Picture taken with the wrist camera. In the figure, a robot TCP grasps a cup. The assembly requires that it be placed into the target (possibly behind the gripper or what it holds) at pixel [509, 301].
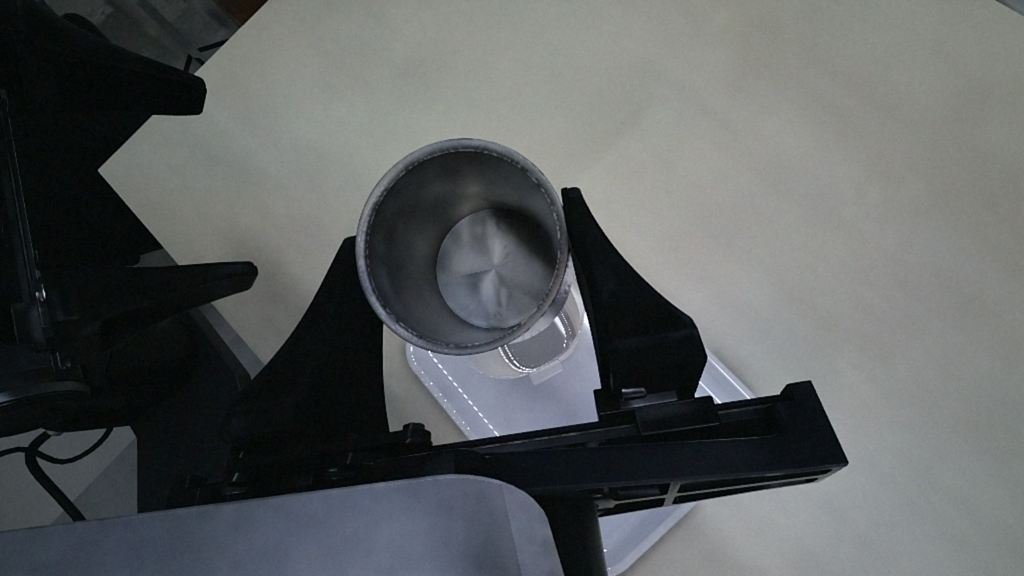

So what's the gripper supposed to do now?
Swing the cup's top 6 degrees toward the top of the picture, pivoting on its lower end. Shift the cup 9.8 mm toward the bottom of the picture. Then guide it straight in.

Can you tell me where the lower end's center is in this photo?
(499, 271)

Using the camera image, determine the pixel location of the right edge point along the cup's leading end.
(572, 269)

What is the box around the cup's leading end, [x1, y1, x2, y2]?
[430, 200, 572, 343]

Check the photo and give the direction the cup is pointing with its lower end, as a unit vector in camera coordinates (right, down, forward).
[0.14, 0.07, 0.99]

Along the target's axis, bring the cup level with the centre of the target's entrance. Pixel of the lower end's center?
(509, 284)

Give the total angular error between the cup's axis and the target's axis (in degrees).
7
